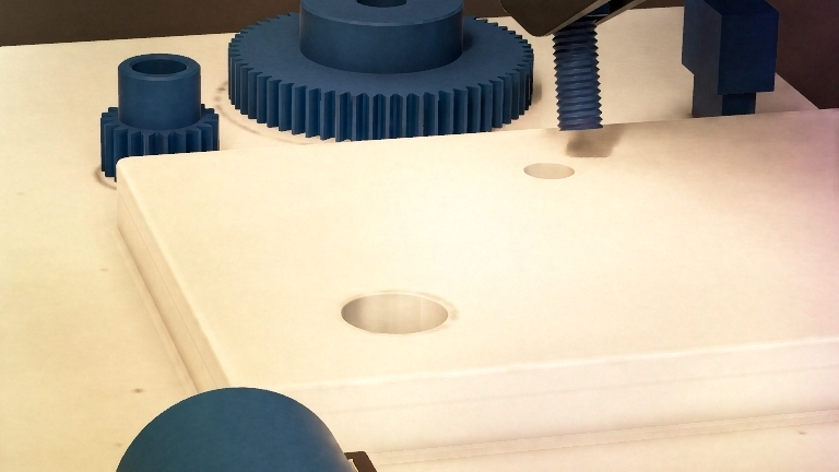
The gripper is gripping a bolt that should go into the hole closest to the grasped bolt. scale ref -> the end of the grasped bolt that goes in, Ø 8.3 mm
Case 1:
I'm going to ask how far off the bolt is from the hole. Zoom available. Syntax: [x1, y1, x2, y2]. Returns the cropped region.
[460, 0, 710, 250]
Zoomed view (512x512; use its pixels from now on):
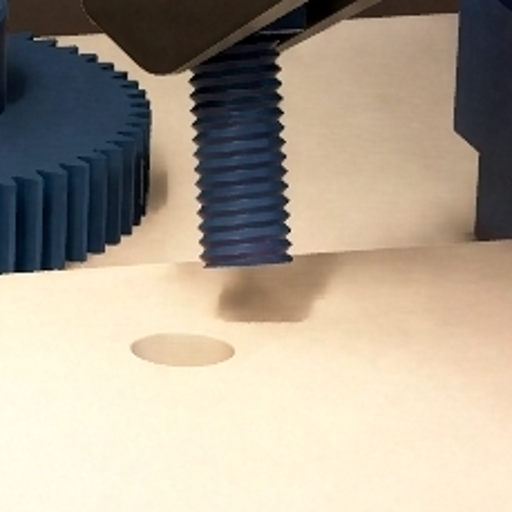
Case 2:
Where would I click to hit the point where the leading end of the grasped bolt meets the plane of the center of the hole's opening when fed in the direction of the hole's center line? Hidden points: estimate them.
[243, 326]
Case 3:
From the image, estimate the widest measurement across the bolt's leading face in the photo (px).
94 px
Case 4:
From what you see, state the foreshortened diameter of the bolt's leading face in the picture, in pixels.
3 px
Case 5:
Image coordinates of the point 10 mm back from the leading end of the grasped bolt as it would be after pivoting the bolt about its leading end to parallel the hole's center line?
[250, 156]
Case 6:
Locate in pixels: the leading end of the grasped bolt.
[246, 264]
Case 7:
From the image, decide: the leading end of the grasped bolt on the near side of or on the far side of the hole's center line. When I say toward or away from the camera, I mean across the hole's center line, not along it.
far side
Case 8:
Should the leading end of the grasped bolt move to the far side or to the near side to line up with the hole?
near side
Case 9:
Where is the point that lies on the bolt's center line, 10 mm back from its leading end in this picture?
[239, 151]
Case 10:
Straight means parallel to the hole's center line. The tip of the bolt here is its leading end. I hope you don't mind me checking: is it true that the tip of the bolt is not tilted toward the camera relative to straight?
No
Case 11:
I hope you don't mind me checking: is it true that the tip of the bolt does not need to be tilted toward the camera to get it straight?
Yes
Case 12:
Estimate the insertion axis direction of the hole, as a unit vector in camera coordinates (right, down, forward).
[-0.02, 0.93, 0.36]
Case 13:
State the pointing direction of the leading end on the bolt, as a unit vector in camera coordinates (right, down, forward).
[0.06, 1.00, 0.06]
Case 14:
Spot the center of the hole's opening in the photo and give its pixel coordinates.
[182, 348]
